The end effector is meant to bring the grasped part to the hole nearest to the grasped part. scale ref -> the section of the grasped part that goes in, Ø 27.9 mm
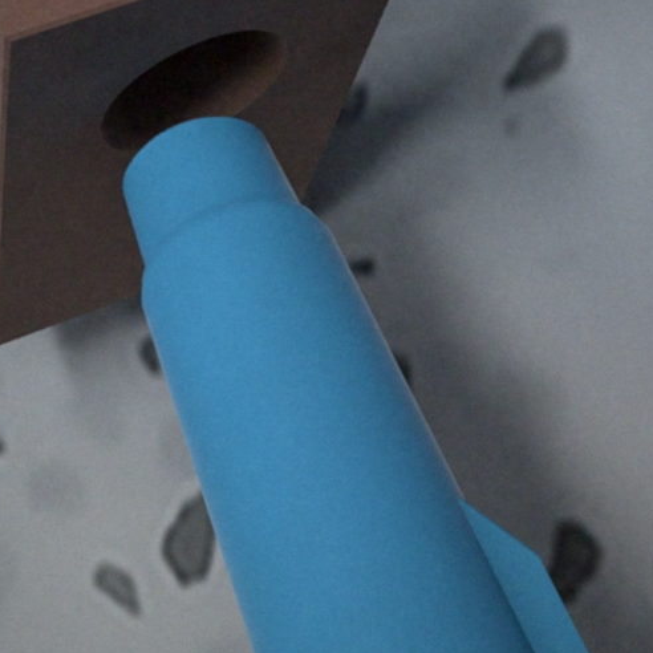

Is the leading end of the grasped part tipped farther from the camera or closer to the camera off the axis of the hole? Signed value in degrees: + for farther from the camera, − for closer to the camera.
+16
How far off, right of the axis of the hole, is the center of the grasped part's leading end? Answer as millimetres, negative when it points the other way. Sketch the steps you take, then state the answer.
Leading end at (192, 162), hole at (194, 93)
Gap along the axis ≈ 10.4 mm
Pushed straight in, it lands at (164, 106)
Its miss has a component of 33.2 px left
Scale that way ≈ 6.56 px/mm
Offset = 33.2 / 6.56 = 5.1 mm
So: -5.1
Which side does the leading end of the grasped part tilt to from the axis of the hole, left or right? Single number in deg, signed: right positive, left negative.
+3
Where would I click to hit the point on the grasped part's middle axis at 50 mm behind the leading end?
(306, 440)
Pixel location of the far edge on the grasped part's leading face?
(212, 202)
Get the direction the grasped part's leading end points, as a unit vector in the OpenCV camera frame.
[-0.26, -0.76, 0.59]
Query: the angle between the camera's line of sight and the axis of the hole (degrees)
66 degrees
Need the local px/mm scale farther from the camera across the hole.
2.7
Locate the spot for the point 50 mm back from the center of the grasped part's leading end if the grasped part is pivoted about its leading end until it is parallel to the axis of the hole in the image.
(341, 460)
